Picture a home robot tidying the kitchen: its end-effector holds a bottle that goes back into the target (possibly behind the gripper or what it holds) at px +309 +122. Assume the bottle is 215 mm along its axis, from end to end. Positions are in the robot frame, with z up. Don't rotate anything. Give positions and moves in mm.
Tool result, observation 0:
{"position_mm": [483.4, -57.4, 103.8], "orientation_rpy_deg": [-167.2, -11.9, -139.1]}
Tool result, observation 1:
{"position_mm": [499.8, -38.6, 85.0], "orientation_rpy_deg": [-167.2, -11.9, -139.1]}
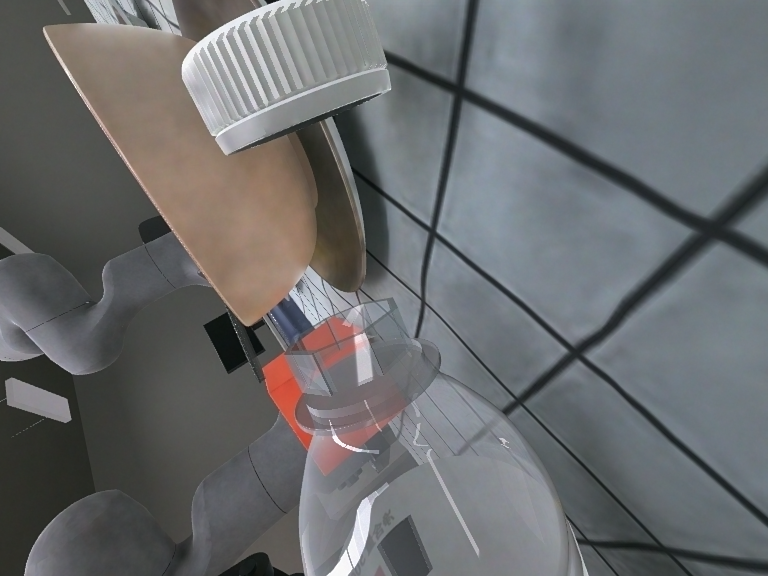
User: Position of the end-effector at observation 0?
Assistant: [483.4, -57.4, 103.8]

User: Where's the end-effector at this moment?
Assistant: [499.8, -38.6, 85.0]
